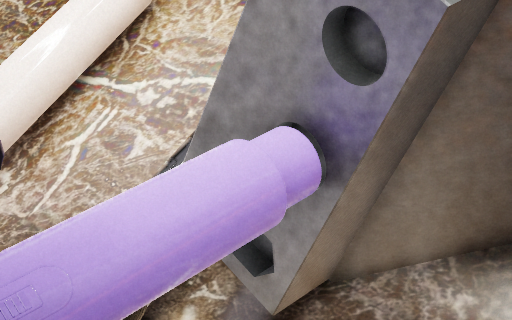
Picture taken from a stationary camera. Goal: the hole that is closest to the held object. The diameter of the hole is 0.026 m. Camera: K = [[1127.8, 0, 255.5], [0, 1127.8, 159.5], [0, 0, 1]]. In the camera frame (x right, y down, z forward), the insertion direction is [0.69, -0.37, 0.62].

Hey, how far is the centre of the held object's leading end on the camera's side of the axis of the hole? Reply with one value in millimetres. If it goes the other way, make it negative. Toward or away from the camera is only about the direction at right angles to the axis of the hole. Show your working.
Leading end at (294,160), hole at (297,157)
Gap along the axis ≈ 6.8 mm
Pushed straight in, it lands at (308,152)
Its miss has a component of 11.7 px towards the camera
Scale that way ≈ 1.89 px/mm
Offset = 11.7 / 1.89 = 6.2 mm
Answer: 6.2
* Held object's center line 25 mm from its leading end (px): (242,188)
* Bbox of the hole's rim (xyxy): [270, 121, 326, 192]
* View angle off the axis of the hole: 50°
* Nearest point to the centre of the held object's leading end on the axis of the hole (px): (284,164)
